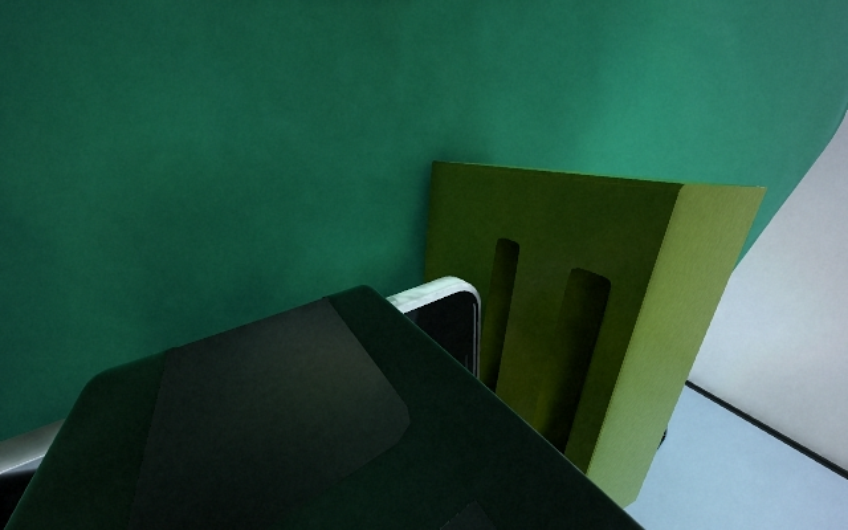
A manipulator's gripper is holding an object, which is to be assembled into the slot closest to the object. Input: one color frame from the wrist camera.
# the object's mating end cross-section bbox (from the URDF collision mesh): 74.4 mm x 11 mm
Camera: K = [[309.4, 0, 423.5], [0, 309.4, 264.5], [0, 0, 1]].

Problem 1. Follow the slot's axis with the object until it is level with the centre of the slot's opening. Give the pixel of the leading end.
(484, 347)
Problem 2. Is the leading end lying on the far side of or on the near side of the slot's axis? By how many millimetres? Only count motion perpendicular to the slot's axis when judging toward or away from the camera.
Far side, 9.6 mm
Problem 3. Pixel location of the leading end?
(473, 350)
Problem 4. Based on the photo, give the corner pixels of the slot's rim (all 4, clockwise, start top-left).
(496, 234), (521, 244), (490, 418), (473, 396)
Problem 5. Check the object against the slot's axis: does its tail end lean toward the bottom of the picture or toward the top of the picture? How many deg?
Down, 12°
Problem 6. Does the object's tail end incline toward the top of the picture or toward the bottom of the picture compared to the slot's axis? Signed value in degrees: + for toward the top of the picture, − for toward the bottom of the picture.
-12
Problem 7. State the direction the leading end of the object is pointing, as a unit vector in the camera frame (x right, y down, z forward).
[0.83, -0.27, 0.48]
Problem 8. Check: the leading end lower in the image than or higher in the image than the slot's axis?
Lower
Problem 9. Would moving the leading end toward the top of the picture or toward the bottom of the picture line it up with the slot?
Up
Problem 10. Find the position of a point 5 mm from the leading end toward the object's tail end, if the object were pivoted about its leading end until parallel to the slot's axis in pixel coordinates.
(463, 353)
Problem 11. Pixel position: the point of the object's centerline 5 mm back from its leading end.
(464, 355)
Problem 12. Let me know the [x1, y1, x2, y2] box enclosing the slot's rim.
[473, 234, 521, 418]
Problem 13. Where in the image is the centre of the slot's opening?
(493, 331)
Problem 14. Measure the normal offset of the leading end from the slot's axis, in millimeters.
11.1 mm
